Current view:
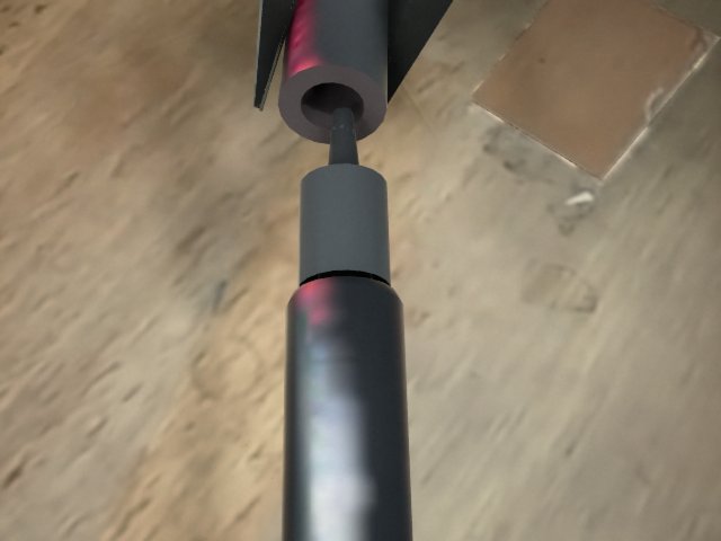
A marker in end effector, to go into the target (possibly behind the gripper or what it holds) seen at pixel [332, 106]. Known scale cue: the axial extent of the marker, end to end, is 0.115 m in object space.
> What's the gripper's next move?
Swing the marker's back end 3.1° left and 8.5° toward the camera, pivoting on its leading end. Then push it straight in.
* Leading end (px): (342, 112)
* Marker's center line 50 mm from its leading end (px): (346, 472)
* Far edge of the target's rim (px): (331, 129)
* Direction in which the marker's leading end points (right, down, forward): [-0.02, -0.90, 0.44]
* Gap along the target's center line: 0.1 cm
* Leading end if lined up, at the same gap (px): (331, 113)
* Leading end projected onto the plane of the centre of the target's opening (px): (343, 105)
